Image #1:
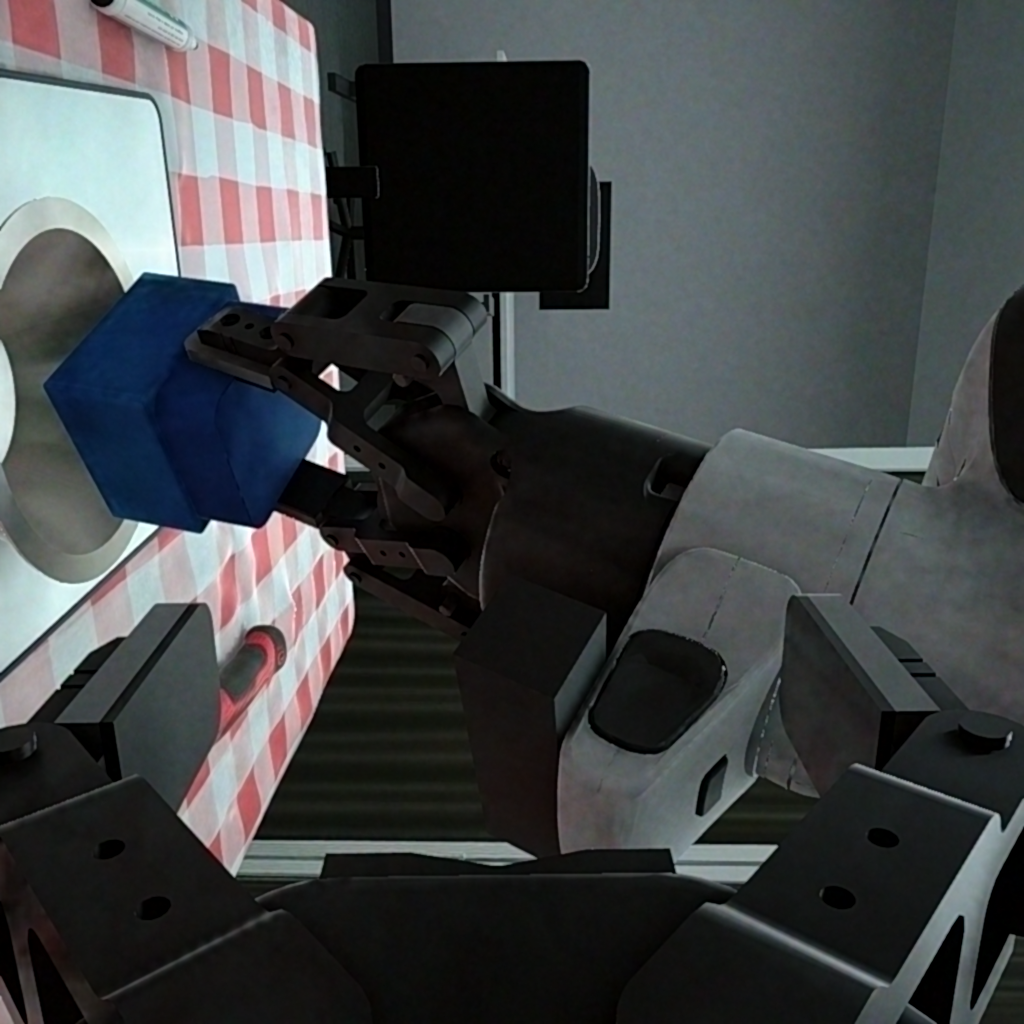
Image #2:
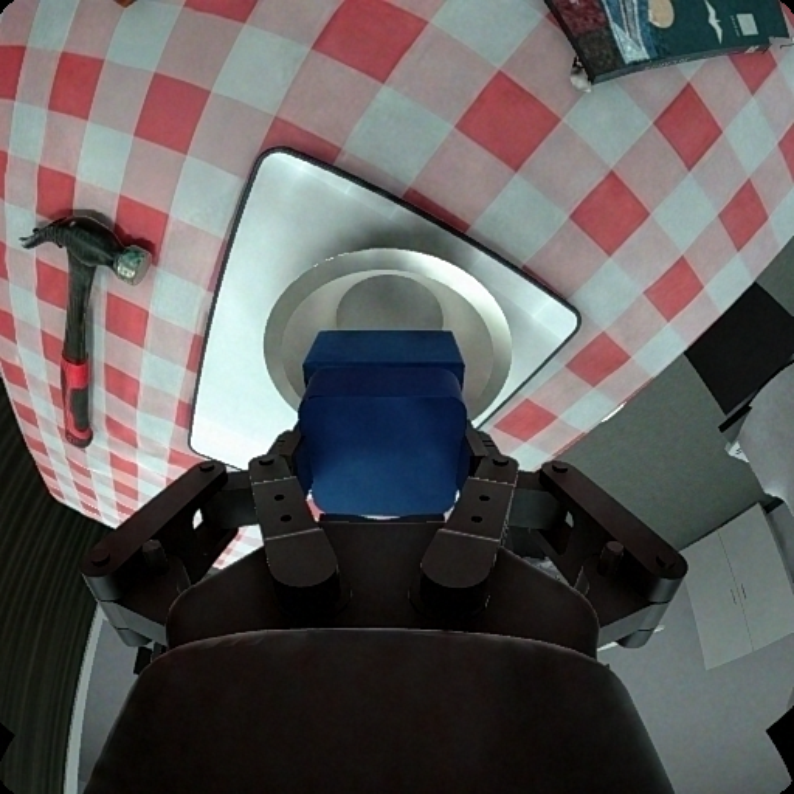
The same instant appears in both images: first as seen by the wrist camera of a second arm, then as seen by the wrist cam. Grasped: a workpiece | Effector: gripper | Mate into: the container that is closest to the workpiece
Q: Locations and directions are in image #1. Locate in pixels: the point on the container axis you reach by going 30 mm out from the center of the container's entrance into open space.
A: (162,394)

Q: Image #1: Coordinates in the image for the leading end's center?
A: (127,395)

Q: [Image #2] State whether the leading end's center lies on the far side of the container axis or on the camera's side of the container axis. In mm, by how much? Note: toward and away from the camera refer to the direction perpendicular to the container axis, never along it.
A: 1 mm to the camera's side

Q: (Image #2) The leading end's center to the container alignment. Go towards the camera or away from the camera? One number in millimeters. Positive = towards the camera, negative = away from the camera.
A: -1

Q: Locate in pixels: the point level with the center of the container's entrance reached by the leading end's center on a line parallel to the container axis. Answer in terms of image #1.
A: (80,395)

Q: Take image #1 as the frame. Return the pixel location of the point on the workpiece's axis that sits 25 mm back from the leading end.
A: (188,405)

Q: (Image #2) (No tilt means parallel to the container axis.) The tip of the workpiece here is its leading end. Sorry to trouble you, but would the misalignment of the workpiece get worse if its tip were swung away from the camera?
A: Yes

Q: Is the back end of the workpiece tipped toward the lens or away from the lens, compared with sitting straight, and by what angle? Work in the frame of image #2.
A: Toward the lens, 14°

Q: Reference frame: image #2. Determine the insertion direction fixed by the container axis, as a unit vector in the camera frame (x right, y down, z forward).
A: [0.02, -0.70, 0.71]

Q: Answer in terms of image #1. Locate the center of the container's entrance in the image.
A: (81,394)

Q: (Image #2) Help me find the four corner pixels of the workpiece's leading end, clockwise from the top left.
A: (318,329), (452,329), (443,438), (328,438)

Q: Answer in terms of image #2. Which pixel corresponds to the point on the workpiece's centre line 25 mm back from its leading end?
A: (384,415)

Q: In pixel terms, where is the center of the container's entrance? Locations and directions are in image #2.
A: (386,367)

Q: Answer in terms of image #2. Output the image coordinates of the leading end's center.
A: (385,388)

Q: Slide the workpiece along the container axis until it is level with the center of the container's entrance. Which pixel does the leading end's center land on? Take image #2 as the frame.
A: (387,366)

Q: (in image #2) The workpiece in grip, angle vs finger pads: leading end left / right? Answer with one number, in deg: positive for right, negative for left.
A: 1
